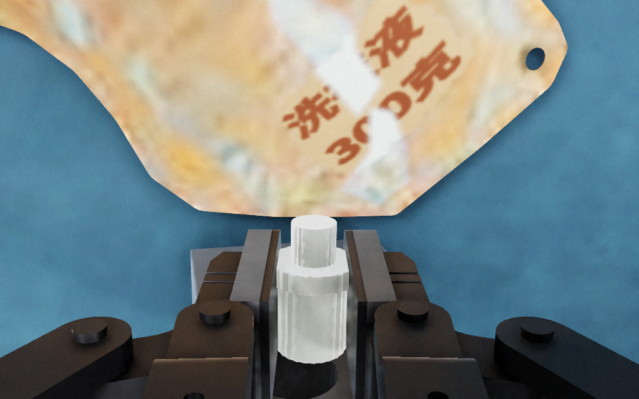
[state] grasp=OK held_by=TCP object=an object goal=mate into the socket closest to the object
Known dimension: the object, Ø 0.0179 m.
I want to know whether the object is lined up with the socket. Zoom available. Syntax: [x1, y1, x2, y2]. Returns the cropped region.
[200, 149, 450, 399]
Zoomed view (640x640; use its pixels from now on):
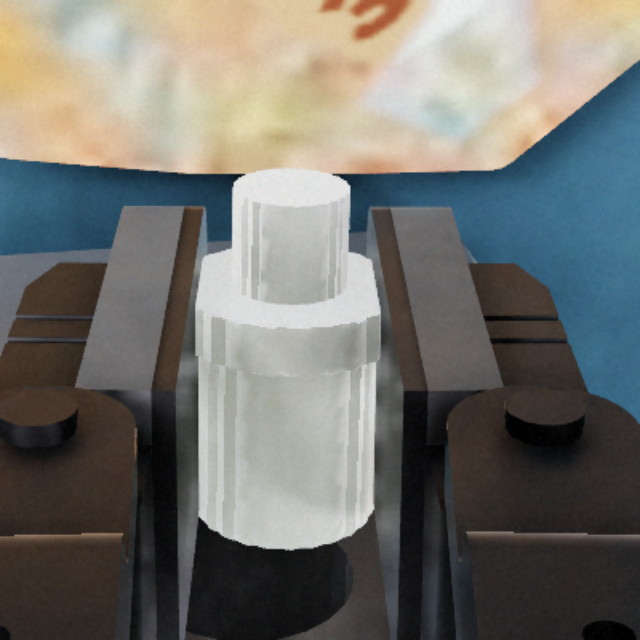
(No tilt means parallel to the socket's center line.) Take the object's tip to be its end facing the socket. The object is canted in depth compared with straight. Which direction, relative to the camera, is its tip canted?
Toward the camera
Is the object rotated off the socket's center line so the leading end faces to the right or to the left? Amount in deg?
0°
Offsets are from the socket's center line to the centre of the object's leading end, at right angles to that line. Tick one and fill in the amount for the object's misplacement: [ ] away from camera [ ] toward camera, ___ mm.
Toward camera, 5.1 mm
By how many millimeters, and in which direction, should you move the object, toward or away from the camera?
5.1 mm away from the camera
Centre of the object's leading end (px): x=283, y=508
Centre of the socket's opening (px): x=244, y=573
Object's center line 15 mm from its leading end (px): x=287, y=340
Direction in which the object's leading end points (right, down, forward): [-0.03, 0.95, 0.30]
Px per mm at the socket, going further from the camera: 6.9
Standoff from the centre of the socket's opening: 10.1 mm
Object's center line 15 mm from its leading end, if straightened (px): x=289, y=347
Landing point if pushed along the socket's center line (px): x=280, y=610
